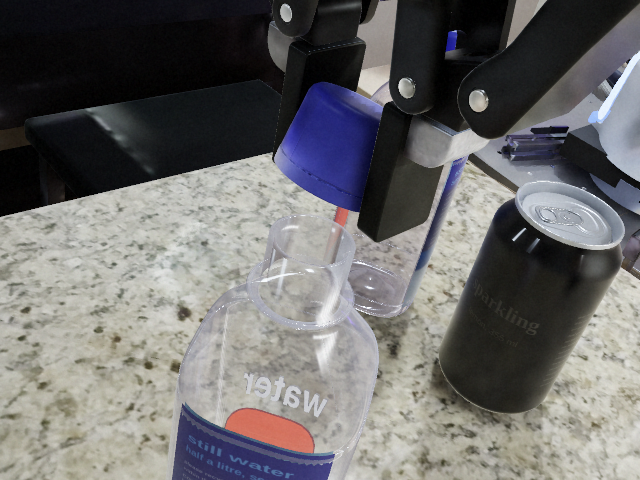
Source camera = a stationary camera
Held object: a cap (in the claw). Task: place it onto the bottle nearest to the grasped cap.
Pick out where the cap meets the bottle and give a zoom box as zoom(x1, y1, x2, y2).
zoom(170, 0, 460, 290)
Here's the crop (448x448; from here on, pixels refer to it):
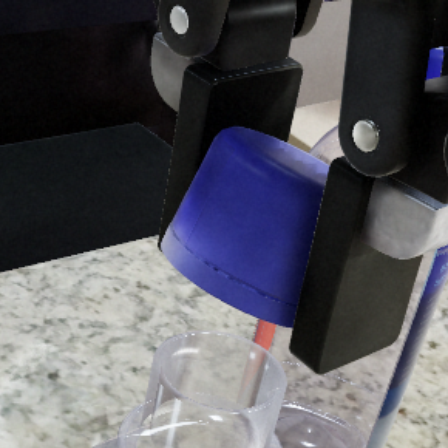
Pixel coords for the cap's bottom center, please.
(239, 282)
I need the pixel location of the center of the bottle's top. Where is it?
(220, 370)
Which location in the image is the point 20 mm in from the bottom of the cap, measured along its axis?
(293, 180)
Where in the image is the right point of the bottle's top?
(287, 386)
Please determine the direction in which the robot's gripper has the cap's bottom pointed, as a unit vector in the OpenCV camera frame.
[-0.45, 0.83, 0.34]
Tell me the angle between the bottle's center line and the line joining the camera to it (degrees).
54°
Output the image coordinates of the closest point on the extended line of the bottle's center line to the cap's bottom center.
(241, 281)
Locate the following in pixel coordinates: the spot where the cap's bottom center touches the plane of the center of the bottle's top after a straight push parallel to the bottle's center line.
(218, 371)
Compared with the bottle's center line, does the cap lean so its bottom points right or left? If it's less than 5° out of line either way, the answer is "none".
left
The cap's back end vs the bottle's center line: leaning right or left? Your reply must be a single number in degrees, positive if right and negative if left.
+14
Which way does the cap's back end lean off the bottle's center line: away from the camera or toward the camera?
away
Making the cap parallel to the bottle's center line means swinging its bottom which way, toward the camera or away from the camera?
away
